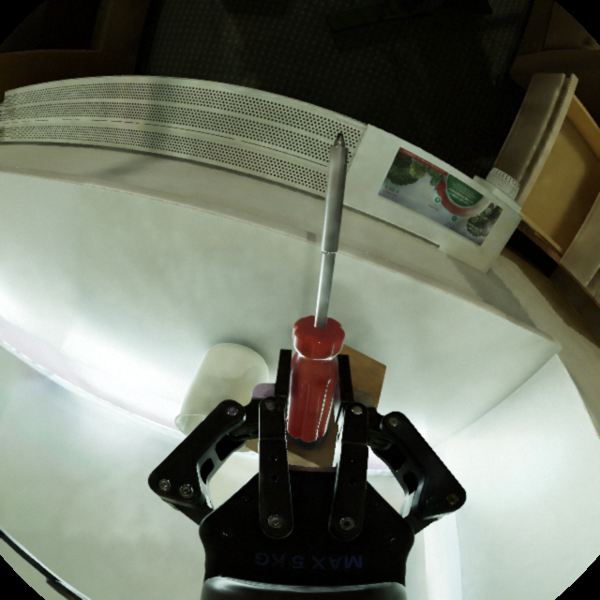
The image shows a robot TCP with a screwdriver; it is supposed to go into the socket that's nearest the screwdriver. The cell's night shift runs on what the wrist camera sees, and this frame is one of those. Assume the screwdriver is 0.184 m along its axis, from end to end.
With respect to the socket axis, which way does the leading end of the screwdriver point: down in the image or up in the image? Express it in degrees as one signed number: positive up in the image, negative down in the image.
-14

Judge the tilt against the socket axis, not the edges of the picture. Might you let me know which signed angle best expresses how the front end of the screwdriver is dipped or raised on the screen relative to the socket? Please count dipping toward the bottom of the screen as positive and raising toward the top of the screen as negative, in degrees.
+14°

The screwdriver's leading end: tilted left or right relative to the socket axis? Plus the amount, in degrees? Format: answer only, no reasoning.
right, 12°

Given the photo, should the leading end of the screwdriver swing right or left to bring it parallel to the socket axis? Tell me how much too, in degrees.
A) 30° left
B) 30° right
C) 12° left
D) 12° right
C

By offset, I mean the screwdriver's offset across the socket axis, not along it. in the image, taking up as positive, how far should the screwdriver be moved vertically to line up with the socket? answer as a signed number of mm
+2 mm
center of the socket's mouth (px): (305, 427)
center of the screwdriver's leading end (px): (306, 427)
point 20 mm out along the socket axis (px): (314, 416)
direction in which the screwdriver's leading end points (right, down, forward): [-0.07, 0.90, 0.43]
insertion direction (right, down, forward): [-0.30, 0.74, 0.61]
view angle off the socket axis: 30°
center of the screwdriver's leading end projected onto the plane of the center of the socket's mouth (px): (304, 429)
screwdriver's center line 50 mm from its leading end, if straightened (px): (333, 395)
